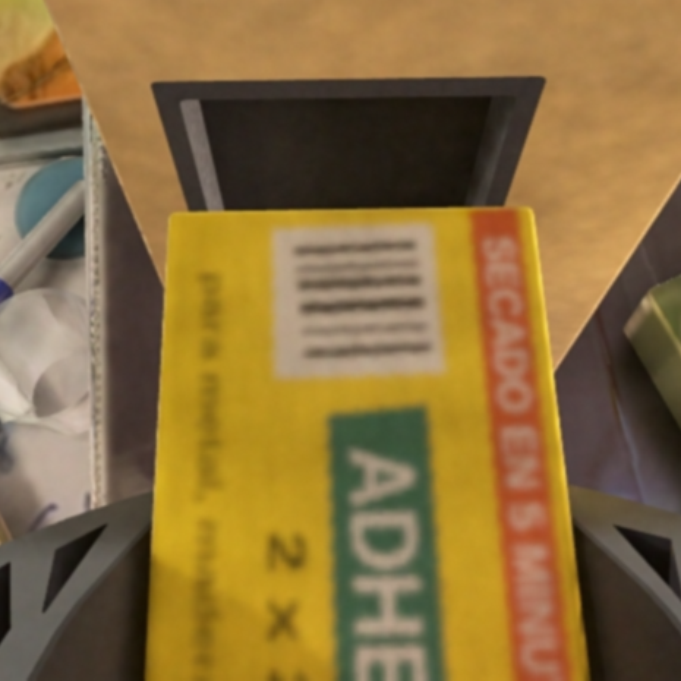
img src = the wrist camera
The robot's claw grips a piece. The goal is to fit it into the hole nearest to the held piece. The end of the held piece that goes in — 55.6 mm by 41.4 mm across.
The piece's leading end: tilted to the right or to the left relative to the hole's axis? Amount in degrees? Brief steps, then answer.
Leading end at [348, 294]
30 mm back along its center line: [359, 513]
If it were straight, that would be at [353, 513]
The difference has a component of 6.6 px to the right
At about 7.9 px/mm, that's 6.6 / 7.9 = 0.8 mm
Its back end leans asin(0.8 / 30) = 2° that way, so its leading end points to the left
So: 2 degrees left
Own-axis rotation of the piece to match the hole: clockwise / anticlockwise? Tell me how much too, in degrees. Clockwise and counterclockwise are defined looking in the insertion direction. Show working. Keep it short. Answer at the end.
Across its leading end, its midline runs from [201, 300] to [495, 288]
Matched to the hole, that would run from [201, 300] to [494, 288]
So it's rolled about 0°
So: 0 degrees
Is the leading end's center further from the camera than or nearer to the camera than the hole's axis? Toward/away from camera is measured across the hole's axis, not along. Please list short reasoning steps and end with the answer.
Leading end at [348, 294], hole at [346, 204]
Gap along the axis ≈ 16.6 mm
Pushed straight in, it lands at [346, 190]
Its miss has a component of 14.6 px nearer to the camera
Scale that way ≈ 3.22 px/mm
Offset = 14.6 / 3.22 = 4.5 mm
So: Nearer
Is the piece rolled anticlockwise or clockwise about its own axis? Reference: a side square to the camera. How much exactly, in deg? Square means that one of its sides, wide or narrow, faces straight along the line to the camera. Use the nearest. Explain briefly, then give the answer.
Across its leading end, its midline runs from [201, 300] to [495, 288]
Square to the camera, that would run from [201, 302] to [495, 287]
So it's rolled about 1° clockwise
So: 1 degree clockwise
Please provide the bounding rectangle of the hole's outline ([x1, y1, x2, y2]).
[178, 95, 517, 281]
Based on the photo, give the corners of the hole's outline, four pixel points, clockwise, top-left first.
[178, 99], [517, 95], [463, 278], [226, 281]
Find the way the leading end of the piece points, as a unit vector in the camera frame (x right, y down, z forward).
[-0.04, -0.91, 0.41]
